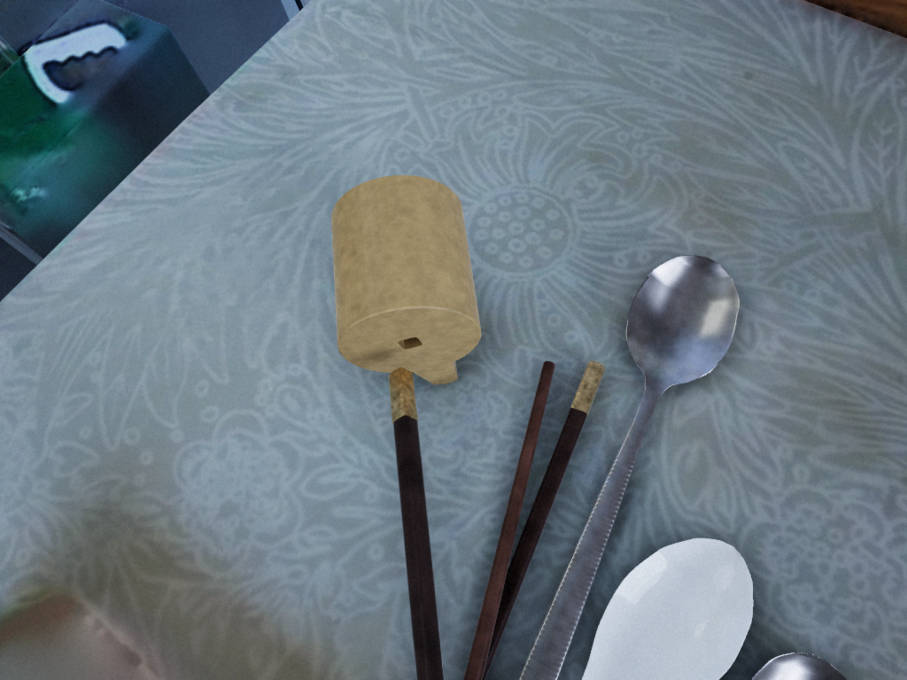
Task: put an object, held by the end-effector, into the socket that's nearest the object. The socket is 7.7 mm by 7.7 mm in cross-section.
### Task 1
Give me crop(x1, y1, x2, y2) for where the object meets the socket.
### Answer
crop(320, 280, 470, 430)
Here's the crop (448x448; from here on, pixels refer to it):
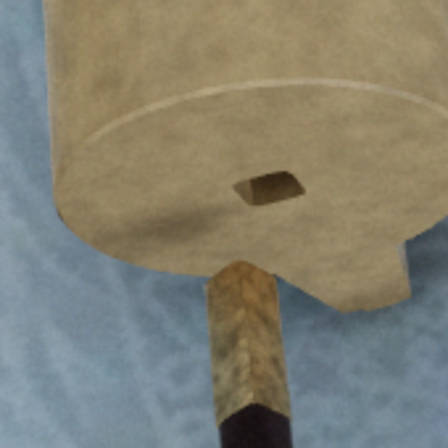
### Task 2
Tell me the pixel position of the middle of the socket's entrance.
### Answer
[269, 189]
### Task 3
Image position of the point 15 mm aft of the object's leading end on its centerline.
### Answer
[249, 375]
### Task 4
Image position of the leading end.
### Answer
[239, 276]
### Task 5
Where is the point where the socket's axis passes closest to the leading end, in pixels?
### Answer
[276, 262]
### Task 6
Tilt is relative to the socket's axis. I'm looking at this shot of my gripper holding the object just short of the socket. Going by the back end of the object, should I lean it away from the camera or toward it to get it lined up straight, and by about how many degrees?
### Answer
Away from the camera, 14.5°
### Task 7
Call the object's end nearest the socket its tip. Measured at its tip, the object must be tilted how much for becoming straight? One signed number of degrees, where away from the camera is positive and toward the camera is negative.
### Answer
-14.5°
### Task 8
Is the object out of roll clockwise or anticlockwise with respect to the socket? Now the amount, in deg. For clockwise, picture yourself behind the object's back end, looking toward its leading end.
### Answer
23.9° anticlockwise
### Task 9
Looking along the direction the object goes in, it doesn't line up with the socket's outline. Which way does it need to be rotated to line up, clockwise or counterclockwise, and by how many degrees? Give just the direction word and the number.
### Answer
clockwise 23.9
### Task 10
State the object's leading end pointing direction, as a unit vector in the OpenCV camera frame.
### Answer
[-0.13, -0.75, 0.65]
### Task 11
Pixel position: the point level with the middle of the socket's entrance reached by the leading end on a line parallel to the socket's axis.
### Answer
[232, 203]
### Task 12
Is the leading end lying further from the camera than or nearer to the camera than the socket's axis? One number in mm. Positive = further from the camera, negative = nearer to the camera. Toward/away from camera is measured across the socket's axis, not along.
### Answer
3
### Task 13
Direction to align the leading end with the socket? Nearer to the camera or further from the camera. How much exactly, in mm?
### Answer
3 mm nearer
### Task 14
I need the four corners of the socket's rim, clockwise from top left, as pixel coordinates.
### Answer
[228, 184], [287, 169], [309, 194], [251, 208]
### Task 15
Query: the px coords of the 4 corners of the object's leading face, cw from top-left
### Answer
[198, 279], [238, 250], [280, 273], [240, 301]
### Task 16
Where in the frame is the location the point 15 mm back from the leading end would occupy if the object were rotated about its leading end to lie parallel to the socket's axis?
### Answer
[250, 391]
